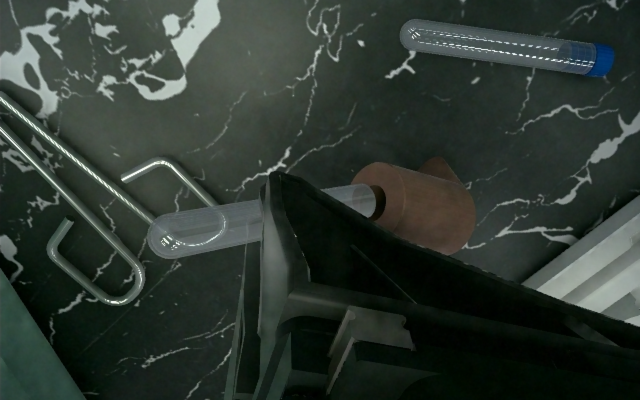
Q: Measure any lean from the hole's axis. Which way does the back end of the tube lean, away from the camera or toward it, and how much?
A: Toward the camera, 5 degrees.
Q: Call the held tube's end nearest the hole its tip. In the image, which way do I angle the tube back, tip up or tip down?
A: Tip down
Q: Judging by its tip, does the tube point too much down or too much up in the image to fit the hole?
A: up
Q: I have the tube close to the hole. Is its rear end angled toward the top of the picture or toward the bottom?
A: Bottom
